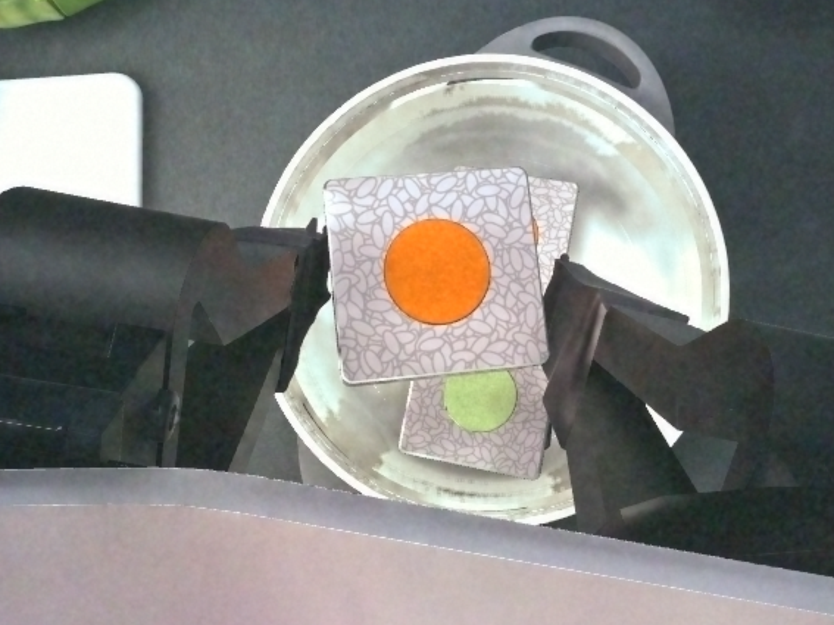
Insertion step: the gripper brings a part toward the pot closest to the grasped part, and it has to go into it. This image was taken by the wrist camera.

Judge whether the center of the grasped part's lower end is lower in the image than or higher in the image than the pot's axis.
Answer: lower

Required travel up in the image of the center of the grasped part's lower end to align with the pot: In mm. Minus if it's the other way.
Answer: 4.4

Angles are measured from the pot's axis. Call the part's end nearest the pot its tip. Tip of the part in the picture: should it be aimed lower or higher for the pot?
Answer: higher

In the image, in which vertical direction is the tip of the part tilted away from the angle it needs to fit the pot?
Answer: Down

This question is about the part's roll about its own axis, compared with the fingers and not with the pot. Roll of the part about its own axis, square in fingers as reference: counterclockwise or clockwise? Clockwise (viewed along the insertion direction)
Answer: counterclockwise

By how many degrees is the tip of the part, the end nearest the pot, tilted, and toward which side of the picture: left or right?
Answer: 13° to the left

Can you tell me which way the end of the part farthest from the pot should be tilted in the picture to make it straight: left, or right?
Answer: Left
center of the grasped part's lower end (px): (424, 289)
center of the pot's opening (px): (483, 284)
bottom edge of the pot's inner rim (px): (485, 521)
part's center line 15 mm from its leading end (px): (433, 279)
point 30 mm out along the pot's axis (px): (477, 269)
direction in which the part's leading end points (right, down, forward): [-0.14, 0.13, 0.98]

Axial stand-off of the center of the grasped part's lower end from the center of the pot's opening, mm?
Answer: Unclear from nearly end-on: about 17 to 38 mm. A look from the side would help.
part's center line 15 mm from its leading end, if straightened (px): (414, 281)
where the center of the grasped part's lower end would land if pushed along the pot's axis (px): (440, 303)
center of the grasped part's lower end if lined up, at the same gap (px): (476, 267)
